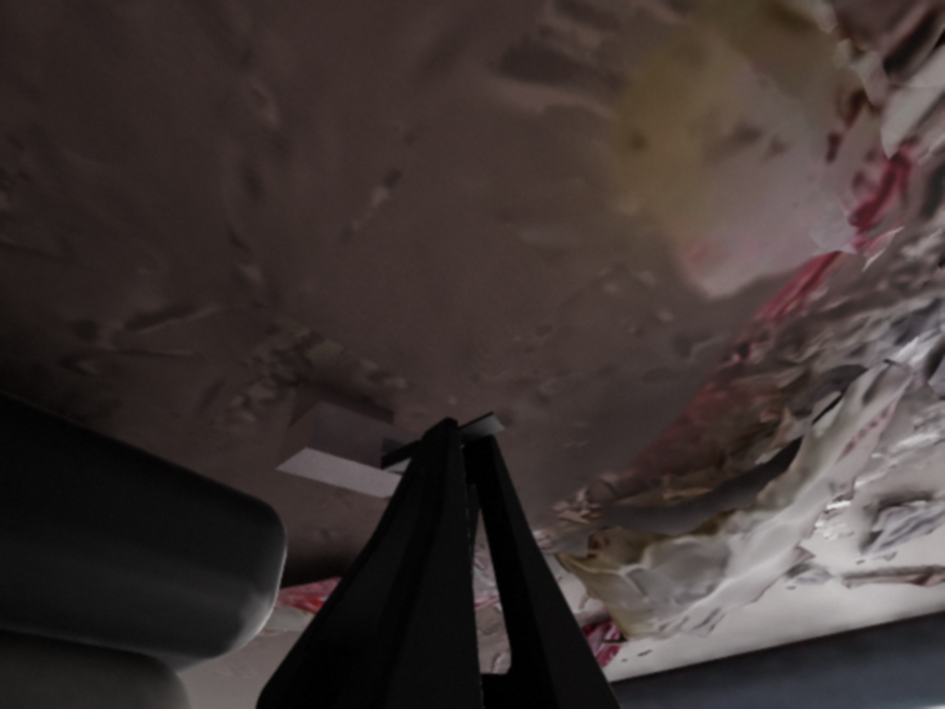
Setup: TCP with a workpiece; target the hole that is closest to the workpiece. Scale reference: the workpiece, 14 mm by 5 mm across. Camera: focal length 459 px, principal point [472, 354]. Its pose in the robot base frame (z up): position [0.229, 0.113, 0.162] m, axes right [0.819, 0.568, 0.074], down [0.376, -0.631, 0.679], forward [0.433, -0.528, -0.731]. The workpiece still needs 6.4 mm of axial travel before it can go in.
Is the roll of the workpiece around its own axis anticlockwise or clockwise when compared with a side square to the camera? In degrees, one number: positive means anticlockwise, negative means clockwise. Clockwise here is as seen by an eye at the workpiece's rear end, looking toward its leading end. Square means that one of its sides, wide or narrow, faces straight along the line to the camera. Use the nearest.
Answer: -23

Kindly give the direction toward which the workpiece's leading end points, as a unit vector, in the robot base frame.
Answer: [0.01, -0.94, -0.35]

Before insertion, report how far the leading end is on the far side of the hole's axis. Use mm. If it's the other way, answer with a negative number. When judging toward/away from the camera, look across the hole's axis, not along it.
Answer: -7

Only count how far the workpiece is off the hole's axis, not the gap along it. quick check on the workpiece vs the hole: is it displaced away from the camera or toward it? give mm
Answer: toward the camera, 7 mm

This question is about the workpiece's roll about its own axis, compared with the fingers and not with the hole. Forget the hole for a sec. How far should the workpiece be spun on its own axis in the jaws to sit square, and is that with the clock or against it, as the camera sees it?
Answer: 14 degrees with the clock

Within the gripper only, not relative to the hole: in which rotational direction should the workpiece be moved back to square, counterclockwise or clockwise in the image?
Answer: Clockwise

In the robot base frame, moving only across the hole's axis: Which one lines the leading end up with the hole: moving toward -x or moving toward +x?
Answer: +x

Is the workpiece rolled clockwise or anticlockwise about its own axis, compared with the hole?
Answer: Anticlockwise

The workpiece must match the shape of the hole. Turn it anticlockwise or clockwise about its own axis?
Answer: Clockwise

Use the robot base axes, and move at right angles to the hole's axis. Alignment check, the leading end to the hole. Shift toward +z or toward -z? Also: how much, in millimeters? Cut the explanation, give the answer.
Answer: 7 mm -z

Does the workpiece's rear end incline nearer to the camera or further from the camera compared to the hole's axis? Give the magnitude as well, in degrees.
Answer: 0 degrees
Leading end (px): [397, 464]
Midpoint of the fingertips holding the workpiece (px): [460, 432]
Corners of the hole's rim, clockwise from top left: [384, 436], [417, 447], [414, 462], [380, 451]
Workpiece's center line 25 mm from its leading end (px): [429, 451]
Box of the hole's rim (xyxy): [380, 436, 417, 462]
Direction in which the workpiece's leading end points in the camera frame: [-0.55, 0.36, 0.76]
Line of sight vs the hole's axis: 28 degrees
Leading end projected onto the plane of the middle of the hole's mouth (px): [390, 467]
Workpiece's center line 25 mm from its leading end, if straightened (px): [429, 452]
